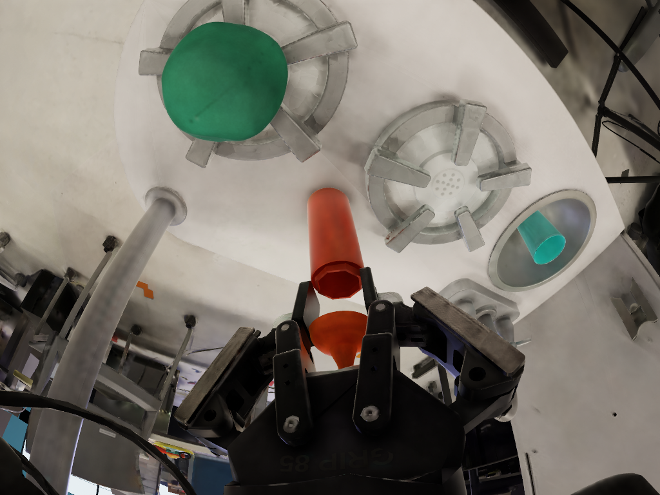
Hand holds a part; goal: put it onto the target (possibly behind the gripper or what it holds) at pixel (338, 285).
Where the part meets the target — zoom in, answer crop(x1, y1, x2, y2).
crop(260, 220, 440, 400)
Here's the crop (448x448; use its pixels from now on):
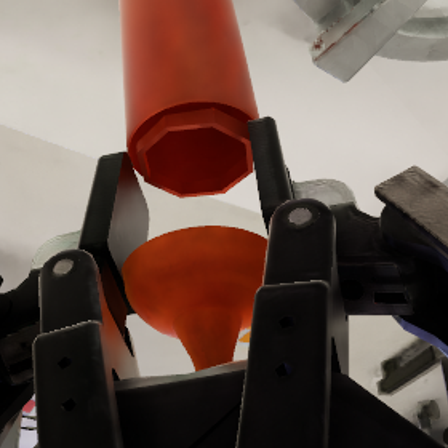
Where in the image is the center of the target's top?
(196, 162)
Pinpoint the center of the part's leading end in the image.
(202, 272)
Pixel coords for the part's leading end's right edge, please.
(282, 266)
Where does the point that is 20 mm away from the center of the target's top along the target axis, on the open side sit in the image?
(199, 230)
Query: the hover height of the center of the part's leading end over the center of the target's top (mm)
30.6
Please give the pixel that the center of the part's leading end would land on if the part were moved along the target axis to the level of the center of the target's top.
(197, 164)
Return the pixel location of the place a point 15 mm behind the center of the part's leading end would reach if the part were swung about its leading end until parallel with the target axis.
(204, 333)
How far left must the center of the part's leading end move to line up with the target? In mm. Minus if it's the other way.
0.2
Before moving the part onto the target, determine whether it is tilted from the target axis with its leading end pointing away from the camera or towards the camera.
Away
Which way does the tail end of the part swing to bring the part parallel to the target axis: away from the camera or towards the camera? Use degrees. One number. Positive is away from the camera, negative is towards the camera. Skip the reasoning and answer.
3
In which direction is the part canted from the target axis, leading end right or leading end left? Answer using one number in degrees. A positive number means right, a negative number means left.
-1
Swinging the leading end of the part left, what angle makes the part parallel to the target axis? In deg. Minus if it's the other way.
-1
